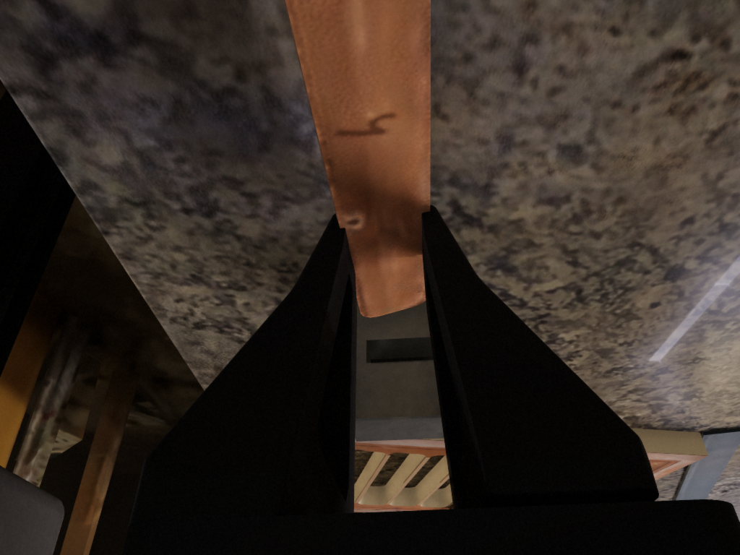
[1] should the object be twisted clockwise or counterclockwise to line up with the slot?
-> clockwise
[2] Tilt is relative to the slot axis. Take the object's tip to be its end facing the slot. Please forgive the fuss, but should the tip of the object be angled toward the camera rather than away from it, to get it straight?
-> Yes
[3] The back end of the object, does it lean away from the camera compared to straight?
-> No
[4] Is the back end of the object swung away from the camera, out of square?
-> No
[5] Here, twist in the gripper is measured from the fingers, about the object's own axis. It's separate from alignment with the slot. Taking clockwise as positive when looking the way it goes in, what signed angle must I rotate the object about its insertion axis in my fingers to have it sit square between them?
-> 13°
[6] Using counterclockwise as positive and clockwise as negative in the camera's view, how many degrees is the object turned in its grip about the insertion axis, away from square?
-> +13°
